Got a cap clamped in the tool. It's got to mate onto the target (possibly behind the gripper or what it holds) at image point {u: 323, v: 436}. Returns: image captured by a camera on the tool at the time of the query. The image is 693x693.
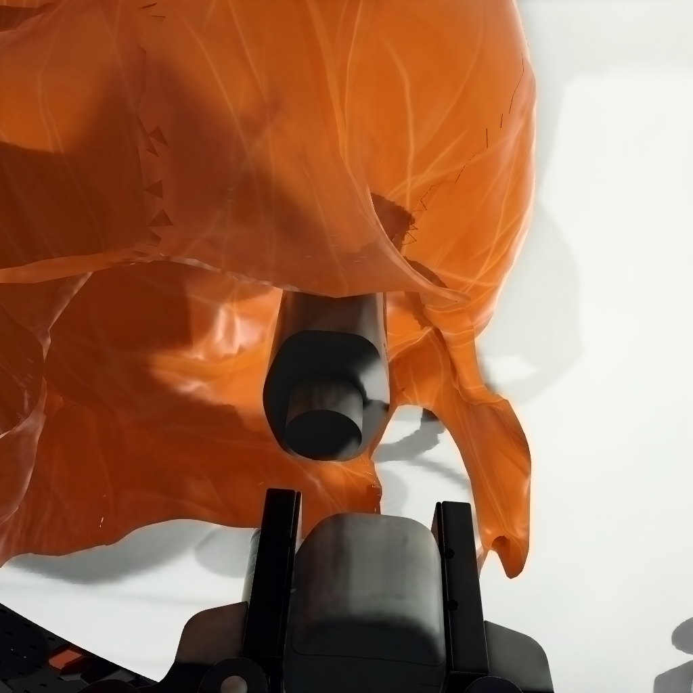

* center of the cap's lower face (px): (365, 579)
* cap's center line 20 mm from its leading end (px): (363, 677)
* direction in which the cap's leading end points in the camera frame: [0.05, -0.65, 0.76]
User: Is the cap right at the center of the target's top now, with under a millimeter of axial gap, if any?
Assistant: no
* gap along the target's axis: 32.3 mm
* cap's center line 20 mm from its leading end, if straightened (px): (364, 677)
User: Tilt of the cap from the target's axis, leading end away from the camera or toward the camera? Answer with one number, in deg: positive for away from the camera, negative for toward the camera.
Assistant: 0
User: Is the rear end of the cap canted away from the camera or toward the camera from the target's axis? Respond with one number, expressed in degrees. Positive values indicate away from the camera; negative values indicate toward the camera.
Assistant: 0
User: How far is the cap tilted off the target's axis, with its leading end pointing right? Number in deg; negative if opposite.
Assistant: 1
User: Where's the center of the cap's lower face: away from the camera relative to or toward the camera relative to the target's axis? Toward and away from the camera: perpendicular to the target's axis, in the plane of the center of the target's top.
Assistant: away
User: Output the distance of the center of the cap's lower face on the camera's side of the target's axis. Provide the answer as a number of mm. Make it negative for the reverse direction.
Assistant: -6.7
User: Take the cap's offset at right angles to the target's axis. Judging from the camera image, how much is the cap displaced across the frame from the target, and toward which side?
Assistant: 10.8 mm toward the right
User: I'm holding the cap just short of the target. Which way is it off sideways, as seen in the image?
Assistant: Right.
